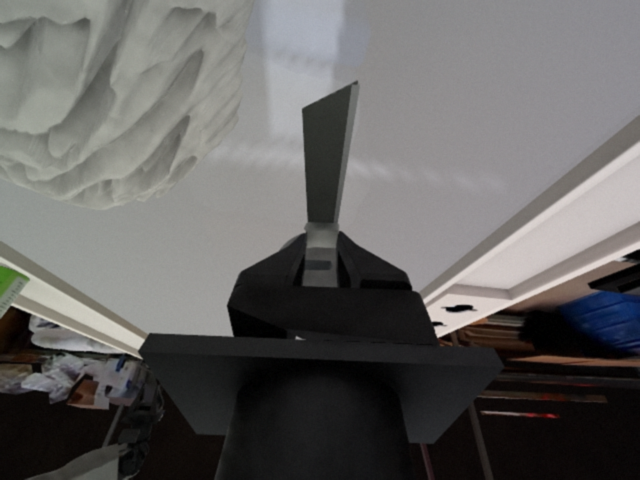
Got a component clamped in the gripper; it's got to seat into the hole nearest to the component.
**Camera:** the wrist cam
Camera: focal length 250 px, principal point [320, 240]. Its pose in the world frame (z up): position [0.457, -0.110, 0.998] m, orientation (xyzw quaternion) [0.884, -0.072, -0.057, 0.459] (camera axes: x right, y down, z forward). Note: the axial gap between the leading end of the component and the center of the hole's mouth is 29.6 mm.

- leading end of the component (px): [321, 245]
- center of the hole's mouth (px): [317, 265]
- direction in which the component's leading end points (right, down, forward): [-0.02, 0.45, 0.89]
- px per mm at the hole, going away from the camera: 1.1
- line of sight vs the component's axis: 25 degrees
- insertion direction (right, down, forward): [-0.03, 0.57, 0.82]
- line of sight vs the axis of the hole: 29 degrees
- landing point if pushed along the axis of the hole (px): [320, 265]
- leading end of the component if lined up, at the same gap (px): [318, 245]
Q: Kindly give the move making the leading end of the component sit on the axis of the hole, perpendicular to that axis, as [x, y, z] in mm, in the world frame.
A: [-2.4, 0.5, 0.1]
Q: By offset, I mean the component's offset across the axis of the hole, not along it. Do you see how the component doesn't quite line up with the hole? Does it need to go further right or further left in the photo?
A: It needs to go further left.
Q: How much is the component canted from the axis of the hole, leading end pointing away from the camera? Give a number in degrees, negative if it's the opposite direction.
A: 8
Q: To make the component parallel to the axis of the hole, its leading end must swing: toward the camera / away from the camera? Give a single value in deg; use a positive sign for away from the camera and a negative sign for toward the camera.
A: -8
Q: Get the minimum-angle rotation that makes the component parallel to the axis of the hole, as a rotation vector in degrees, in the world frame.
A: [-8, 2, 0]
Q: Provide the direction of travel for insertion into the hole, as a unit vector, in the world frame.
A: [-0.21, -0.98, 0.00]
